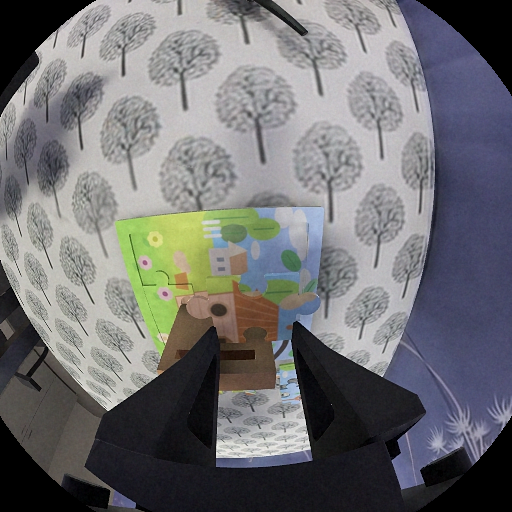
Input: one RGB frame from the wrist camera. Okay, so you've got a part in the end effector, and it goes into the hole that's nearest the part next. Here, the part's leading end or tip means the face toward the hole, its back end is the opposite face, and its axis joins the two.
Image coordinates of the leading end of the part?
(255, 341)

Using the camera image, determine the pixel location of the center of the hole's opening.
(214, 355)

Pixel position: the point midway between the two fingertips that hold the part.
(254, 332)

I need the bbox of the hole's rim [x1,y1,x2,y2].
[174, 349, 255, 359]

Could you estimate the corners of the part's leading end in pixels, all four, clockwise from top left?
(217, 340), (292, 337), (293, 340), (217, 343)

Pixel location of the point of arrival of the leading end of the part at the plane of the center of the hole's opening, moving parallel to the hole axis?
(255, 352)

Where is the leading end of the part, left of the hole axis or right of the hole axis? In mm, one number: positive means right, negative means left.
24
